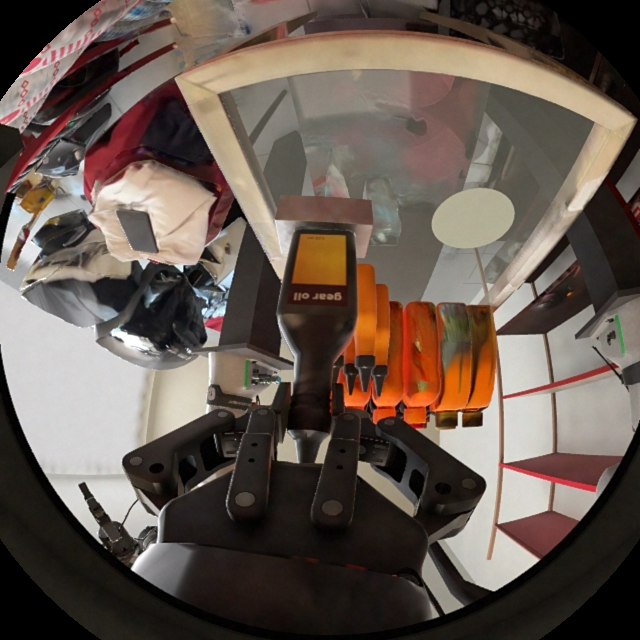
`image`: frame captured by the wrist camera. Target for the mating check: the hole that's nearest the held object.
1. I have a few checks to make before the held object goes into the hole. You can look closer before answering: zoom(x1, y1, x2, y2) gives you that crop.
zoom(180, 130, 540, 490)
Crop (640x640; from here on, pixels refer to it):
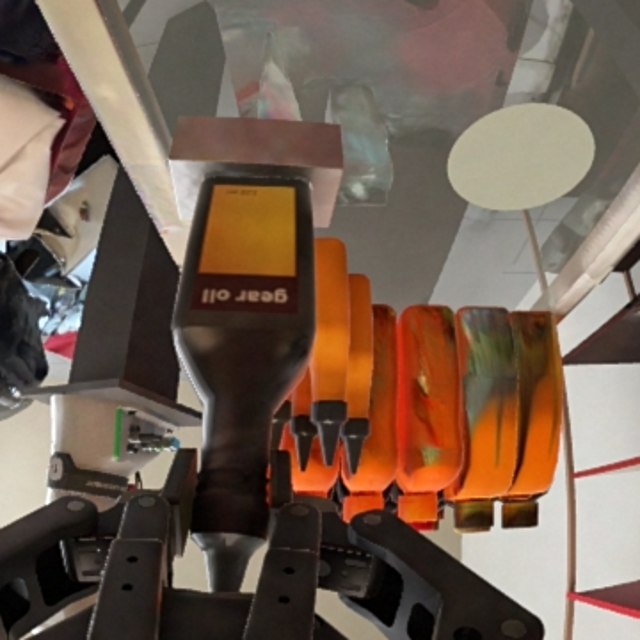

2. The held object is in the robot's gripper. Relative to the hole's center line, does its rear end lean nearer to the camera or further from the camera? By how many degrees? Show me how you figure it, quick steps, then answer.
If it were straight, the held object would be seen about 52° from end-on
It's seen about 39° from end-on
Its rear end leans 52 - 39 = 13° nearer to the camera, so its leading end points further from the camera
Final answer: nearer, 13°

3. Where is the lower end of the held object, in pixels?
(255, 199)

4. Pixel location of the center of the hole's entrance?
(255, 195)

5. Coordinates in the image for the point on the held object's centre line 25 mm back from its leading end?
(252, 231)

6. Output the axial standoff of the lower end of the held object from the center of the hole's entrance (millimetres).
3.5 mm

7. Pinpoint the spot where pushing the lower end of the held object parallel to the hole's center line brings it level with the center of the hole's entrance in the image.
(255, 194)
